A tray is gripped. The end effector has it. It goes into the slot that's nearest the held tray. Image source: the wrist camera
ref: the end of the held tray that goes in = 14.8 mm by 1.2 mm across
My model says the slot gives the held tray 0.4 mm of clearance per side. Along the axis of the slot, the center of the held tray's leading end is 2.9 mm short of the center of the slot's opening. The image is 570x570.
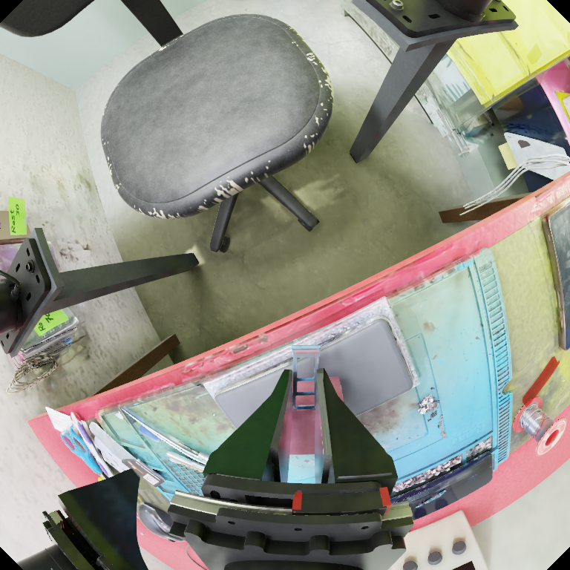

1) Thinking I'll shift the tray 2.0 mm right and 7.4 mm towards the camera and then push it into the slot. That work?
Not yet. That move goes the wrong way. Swing the tray's tail end 4° left and 3° towards the camera, pivoting on its leading end. Twist it 3° clockwise, as seen from its tail end. Shift the tray 2.0 mm right and 7.4 mm away from the camera. Then push it straight in.
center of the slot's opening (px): (307, 405)
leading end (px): (304, 409)
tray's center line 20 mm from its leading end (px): (305, 380)
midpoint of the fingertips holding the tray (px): (305, 387)
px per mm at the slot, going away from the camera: 0.9
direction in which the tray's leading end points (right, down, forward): [0.01, 0.99, 0.11]
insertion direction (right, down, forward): [0.07, 0.98, 0.16]
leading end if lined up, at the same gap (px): (307, 402)
